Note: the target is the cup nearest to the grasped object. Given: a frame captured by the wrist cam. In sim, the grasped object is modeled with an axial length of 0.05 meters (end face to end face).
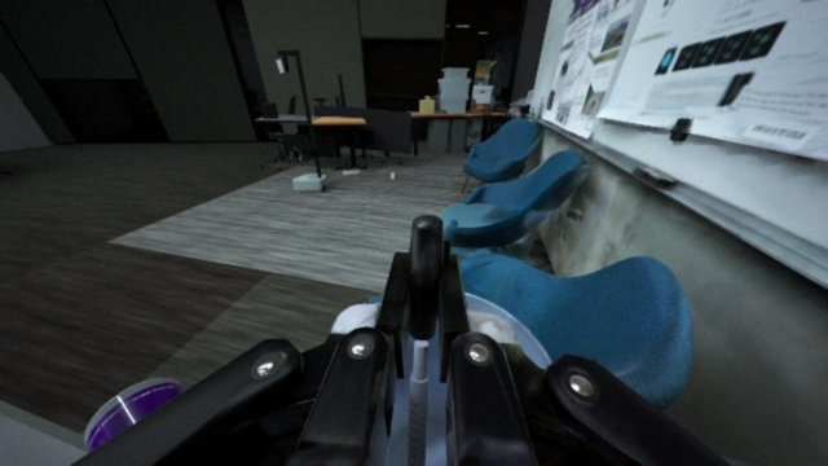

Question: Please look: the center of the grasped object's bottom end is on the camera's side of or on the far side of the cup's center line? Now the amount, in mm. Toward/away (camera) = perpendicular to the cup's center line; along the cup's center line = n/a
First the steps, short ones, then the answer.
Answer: Lower end at (422,328), cup at (443,365)
Gap along the axis ≈ 11.2 mm
Pushed straight in, it lands at (421,345)
Its miss has a component of 17.5 px away from the camera
Scale that way ≈ 2.19 px/mm
Offset = 17.5 / 2.19 = 8.0 mm
=> Far side, 8.0 mm

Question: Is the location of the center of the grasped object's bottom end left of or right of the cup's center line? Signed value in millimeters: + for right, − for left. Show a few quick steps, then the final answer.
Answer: Lower end at (422,328), cup at (443,365)
Gap along the axis ≈ 11.2 mm
Pushed straight in, it lands at (421,345)
Its miss has a component of 22.5 px left
Scale that way ≈ 2.4 px/mm
Offset = 22.5 / 2.4 = 9.4 mm
=> -9.4

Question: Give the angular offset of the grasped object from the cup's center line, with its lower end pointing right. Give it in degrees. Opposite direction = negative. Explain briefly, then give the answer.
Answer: Lower end at (422,328)
30 mm back along its center line: (425,270)
If it were straight, that would be at (423,270)
The difference has a component of 1.4 px right
At about 2.83 px/mm, that's 1.4 / 2.83 = 0.5 mm
Its tail end leans asin(0.5 / 30) = 1° that way, so its lower end points left
=> -1
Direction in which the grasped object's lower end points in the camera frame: [-0.02, 0.87, 0.49]
